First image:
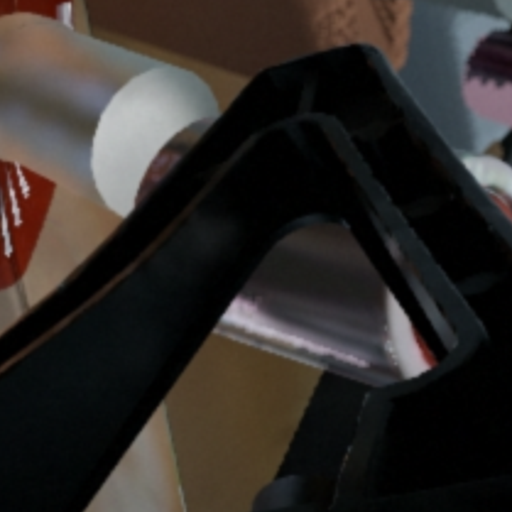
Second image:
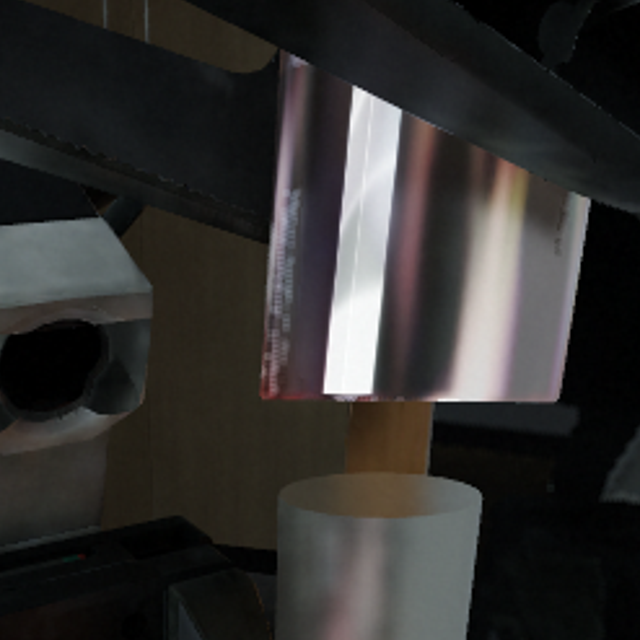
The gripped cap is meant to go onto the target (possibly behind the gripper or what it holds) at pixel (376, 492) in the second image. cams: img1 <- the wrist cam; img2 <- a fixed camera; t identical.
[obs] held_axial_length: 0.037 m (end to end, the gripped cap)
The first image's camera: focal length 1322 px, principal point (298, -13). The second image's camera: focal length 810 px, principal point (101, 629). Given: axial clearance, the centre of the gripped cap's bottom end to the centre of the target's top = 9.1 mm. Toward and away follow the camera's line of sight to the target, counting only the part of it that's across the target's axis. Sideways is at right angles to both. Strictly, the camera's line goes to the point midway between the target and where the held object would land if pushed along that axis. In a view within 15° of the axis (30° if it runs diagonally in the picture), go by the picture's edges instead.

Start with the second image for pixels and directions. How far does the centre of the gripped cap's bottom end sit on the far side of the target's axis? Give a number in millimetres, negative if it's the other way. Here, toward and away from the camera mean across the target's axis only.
-6.1

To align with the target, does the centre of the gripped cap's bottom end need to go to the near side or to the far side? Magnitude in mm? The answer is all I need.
6.1 mm to the far side

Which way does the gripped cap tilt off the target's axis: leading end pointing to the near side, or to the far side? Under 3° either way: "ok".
Near side

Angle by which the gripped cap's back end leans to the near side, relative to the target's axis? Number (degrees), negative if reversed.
-8

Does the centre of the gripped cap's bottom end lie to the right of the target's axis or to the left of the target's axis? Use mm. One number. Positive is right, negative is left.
1.5

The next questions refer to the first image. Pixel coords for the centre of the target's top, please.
(158, 144)

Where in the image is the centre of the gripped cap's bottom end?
(213, 218)

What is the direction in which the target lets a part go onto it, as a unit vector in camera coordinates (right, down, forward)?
[-0.66, -0.17, 0.73]

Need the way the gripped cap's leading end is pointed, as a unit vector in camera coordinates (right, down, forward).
[-0.69, -0.03, 0.72]

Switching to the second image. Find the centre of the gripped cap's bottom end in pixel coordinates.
(400, 400)

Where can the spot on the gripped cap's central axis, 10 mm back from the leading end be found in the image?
(414, 268)

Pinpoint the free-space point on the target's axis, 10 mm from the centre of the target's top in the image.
(383, 381)

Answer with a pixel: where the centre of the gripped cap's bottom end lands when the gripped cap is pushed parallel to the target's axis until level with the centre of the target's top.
(392, 509)

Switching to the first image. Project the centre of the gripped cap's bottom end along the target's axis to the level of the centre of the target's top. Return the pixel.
(164, 195)
